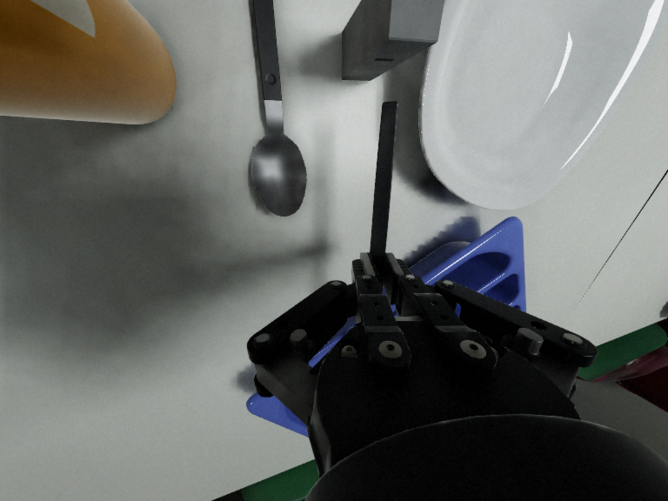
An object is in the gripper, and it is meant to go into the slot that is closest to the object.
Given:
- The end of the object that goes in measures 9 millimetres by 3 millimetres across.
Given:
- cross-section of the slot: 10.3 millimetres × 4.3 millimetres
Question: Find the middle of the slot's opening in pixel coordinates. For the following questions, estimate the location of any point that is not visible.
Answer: (384, 59)

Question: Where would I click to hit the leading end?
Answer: (390, 101)

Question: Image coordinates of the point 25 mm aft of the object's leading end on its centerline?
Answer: (385, 151)

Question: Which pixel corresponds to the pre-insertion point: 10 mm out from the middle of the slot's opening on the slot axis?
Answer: (382, 83)

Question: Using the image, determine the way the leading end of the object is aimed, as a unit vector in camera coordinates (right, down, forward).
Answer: [0.00, -0.91, -0.41]

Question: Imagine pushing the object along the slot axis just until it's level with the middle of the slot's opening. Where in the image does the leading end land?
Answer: (394, 58)

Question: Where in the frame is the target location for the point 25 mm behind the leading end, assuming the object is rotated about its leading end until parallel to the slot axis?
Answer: (385, 151)

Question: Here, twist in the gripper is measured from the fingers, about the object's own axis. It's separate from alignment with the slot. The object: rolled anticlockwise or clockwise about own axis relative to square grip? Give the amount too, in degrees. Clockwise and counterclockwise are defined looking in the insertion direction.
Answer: Unclear from this view: somewhere between 7.0 degrees anticlockwise and 36.0 degrees anticlockwise. I'd look again from closer, or from another side.

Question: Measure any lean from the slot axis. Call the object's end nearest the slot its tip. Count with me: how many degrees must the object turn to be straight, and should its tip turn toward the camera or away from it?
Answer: 3.8 degrees, toward the camera.

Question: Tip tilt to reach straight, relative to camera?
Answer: 3.8° toward the camera.

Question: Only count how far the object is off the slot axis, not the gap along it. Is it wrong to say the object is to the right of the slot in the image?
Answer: No

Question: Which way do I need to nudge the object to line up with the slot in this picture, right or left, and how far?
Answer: Left, 4.9 mm

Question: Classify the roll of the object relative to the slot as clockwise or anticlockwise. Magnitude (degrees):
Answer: Unclear from this view: probably between 14.0 degrees anticlockwise and 42.0 degrees anticlockwise. I'd look again from closer, or from another side.

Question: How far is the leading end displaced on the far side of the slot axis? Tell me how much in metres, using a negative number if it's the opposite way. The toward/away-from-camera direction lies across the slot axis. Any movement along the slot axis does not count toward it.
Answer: -0.0018

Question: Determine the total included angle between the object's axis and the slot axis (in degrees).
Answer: 3.8 degrees
